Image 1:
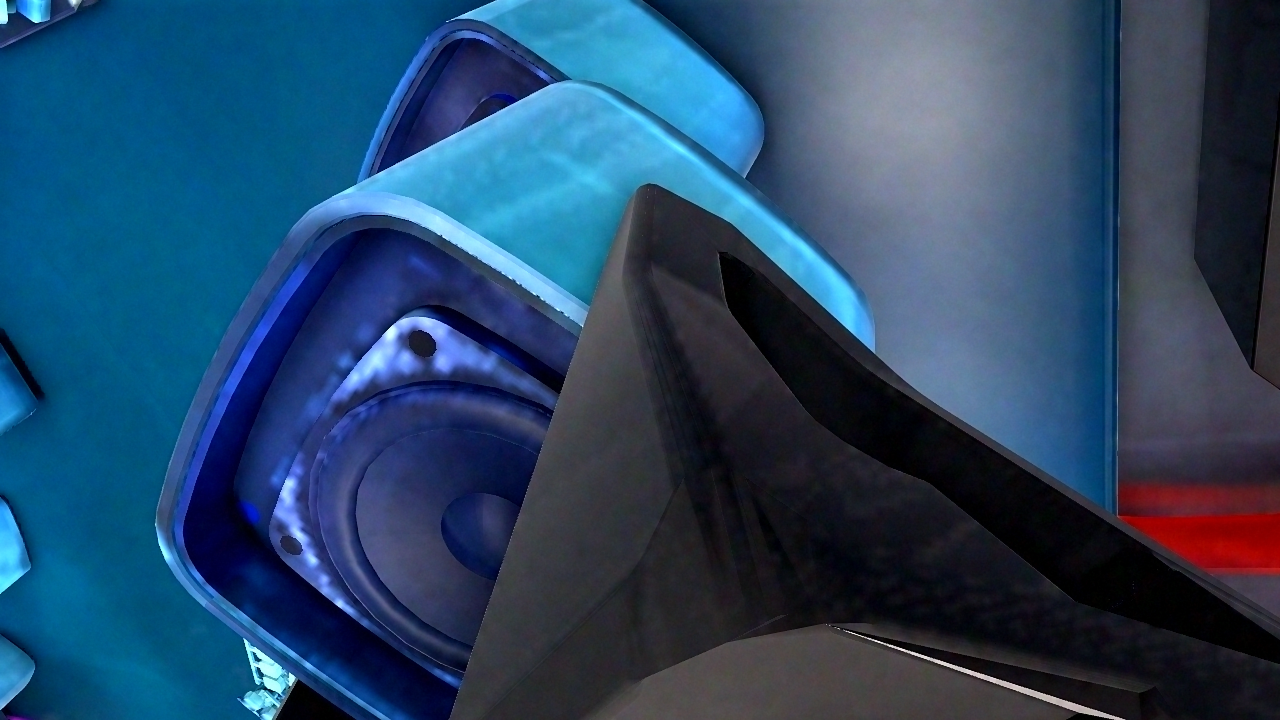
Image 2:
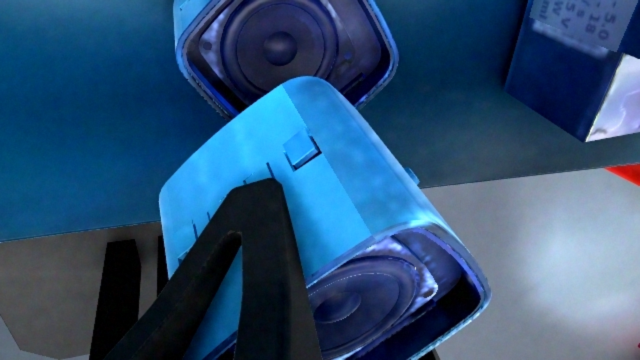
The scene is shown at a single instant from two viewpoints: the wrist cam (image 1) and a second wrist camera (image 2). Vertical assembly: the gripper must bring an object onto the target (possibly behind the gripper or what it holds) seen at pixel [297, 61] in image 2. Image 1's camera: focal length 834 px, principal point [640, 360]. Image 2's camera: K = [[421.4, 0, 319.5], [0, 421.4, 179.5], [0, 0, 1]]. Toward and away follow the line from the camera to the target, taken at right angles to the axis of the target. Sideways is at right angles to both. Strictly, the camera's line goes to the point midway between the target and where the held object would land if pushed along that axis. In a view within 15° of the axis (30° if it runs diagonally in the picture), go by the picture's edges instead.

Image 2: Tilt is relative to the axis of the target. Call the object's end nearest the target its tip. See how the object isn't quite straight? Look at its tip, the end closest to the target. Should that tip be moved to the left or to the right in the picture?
Right
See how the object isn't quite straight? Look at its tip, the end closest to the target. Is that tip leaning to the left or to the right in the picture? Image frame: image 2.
Left
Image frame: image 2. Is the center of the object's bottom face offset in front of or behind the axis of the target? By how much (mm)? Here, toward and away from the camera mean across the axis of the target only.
27 mm behind
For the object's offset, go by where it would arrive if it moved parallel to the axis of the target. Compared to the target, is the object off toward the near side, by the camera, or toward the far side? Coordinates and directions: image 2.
Toward the far side, 27 mm.
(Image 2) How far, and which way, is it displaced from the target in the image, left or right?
25 mm left
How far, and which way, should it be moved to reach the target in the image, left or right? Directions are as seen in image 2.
25 mm right
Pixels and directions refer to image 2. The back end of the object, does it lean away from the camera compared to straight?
Yes
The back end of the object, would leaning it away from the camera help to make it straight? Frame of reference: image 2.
No
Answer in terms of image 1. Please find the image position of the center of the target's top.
[513, 228]
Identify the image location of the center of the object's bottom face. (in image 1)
[618, 334]
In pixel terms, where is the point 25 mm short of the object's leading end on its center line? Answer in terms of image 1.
[576, 403]
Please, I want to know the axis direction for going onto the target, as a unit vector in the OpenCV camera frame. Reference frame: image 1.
[0.31, -0.53, 0.79]
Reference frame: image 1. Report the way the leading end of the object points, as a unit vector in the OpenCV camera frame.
[0.24, -0.45, 0.86]
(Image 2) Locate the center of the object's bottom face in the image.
[287, 185]
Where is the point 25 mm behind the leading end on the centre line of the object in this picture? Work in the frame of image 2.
[309, 234]
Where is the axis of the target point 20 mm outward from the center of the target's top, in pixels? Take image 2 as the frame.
[311, 80]
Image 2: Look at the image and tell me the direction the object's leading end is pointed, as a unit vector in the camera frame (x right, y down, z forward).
[-0.35, -0.63, 0.69]
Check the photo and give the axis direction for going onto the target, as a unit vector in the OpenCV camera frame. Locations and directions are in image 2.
[-0.28, -0.57, 0.77]
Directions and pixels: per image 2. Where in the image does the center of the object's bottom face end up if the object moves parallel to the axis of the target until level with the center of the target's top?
[269, 140]
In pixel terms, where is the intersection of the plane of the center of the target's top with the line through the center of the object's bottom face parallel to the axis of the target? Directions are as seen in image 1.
[669, 254]
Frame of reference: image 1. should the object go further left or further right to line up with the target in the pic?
further left
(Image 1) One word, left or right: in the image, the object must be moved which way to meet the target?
left
